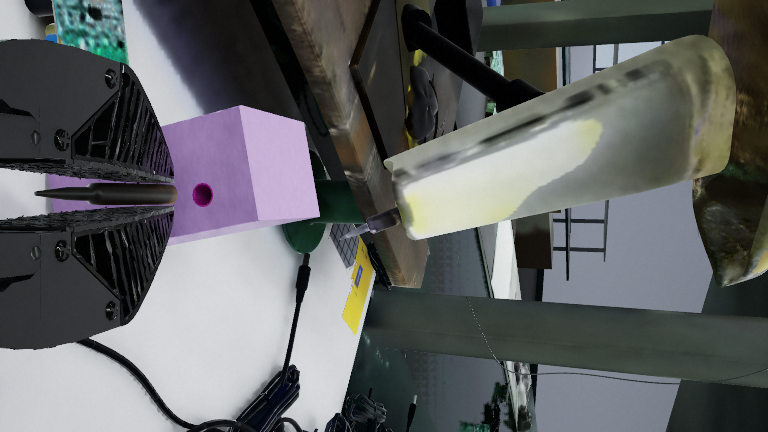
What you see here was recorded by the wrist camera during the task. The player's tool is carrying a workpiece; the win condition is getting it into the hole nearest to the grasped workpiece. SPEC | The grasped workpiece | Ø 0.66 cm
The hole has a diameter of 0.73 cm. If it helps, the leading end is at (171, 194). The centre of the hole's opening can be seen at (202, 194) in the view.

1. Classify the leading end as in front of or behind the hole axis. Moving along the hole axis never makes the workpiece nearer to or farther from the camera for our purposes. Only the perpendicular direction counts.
Behind

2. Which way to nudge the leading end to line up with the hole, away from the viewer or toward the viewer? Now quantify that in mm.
Toward, 2.0 mm

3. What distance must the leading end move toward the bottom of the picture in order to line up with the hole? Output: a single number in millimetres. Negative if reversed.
0.1

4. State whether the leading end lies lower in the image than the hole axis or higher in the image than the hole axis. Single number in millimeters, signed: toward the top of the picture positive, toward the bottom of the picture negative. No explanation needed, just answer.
0.1

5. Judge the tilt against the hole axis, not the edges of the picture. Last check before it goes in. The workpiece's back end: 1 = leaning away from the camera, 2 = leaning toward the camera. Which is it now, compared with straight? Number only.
1

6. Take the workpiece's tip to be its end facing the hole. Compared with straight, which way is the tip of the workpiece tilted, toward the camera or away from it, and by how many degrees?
Toward the camera, 13°

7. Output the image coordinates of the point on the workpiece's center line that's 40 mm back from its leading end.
(52, 193)

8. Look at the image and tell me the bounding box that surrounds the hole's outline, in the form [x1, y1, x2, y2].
[193, 184, 211, 205]

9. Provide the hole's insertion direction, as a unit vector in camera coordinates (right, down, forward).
[0.31, -0.03, 0.95]

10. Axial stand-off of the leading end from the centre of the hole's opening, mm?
14.8 mm

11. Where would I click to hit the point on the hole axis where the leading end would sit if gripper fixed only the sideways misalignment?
(176, 194)

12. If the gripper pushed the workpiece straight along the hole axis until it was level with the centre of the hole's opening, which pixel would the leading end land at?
(197, 194)
